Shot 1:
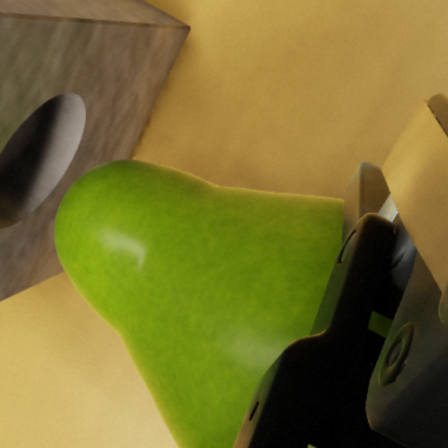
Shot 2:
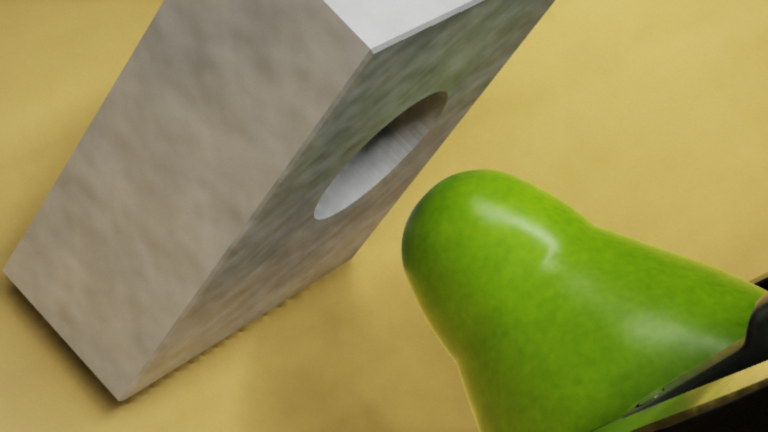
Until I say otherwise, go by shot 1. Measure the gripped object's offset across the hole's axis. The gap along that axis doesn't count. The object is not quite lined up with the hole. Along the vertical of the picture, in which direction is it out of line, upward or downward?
Downward

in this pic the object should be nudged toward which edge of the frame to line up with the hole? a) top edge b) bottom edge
a

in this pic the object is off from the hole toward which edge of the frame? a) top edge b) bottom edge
b

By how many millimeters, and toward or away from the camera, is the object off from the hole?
1.8 mm toward the camera.
